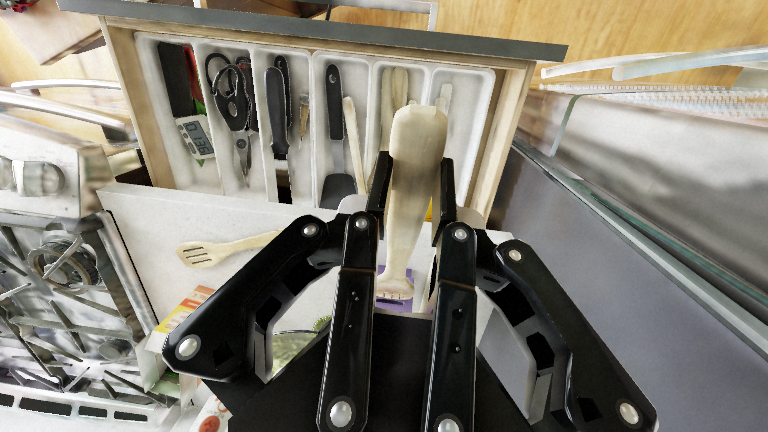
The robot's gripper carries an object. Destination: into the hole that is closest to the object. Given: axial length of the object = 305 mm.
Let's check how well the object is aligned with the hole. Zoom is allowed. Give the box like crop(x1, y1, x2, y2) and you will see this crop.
crop(330, 230, 430, 330)
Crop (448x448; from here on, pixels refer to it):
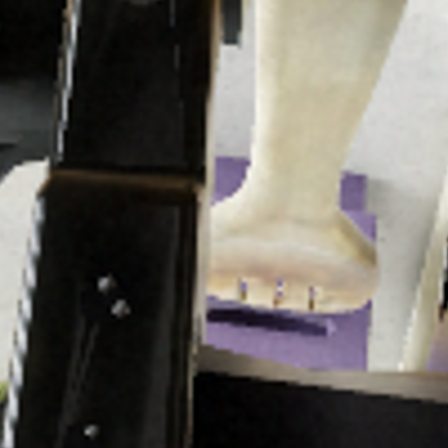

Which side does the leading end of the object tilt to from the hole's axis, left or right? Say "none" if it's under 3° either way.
none

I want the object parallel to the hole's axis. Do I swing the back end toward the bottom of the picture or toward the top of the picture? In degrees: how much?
up, 1°

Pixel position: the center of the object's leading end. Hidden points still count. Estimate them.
[277, 303]

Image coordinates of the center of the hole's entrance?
[255, 314]

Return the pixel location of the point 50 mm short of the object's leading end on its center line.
[284, 259]

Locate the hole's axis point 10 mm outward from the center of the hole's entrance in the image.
[256, 306]

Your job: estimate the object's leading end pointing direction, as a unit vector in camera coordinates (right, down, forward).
[-0.02, 0.49, 0.87]

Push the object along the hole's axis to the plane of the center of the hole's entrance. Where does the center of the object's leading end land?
[275, 309]

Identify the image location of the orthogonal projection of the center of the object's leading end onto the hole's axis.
[256, 308]
